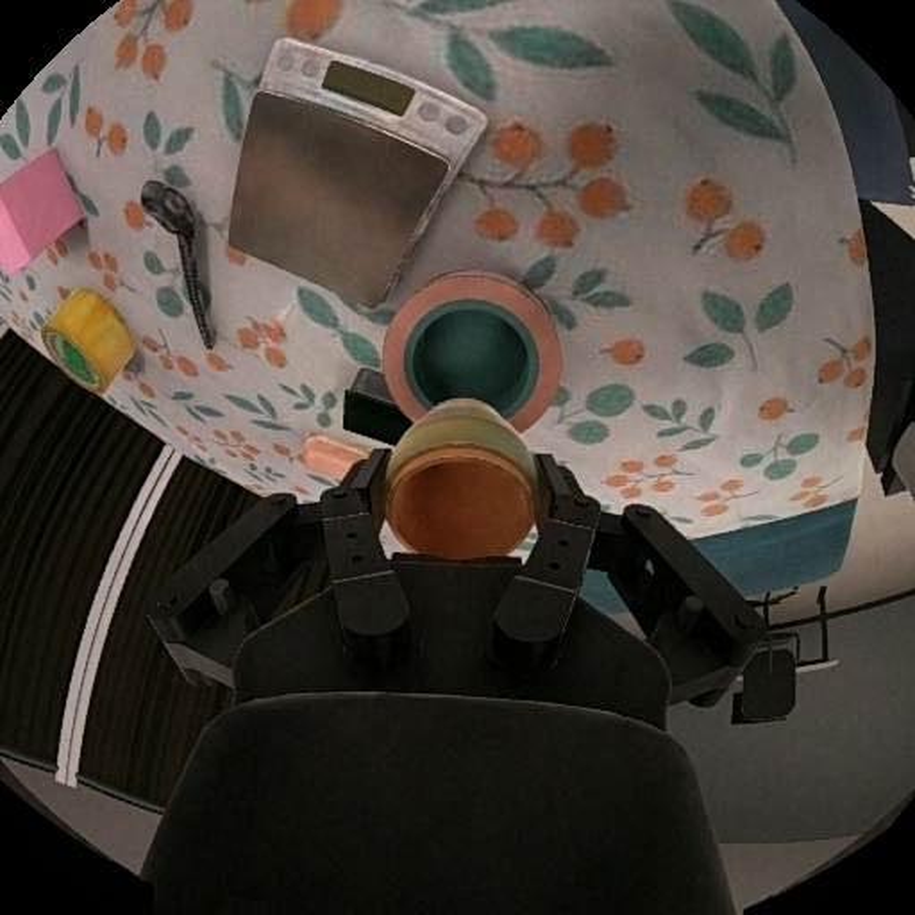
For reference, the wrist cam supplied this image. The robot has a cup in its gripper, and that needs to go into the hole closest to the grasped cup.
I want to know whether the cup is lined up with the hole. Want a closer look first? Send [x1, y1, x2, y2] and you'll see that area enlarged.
[290, 190, 670, 570]
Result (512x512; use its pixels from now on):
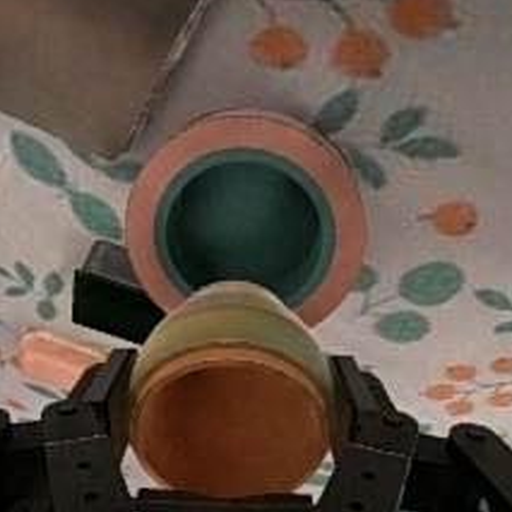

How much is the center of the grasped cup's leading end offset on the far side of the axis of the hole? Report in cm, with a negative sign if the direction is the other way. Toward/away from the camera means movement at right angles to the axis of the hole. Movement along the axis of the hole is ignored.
2.4

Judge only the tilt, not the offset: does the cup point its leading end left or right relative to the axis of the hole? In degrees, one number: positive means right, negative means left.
-5.3
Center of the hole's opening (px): [243, 238]
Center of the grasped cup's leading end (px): [234, 333]
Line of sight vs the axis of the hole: 19.5°
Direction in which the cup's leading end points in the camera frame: [0.03, -0.54, 0.84]
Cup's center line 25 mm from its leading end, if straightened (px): [224, 373]
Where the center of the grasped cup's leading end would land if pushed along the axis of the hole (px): [242, 298]
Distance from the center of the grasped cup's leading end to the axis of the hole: 2.5 cm
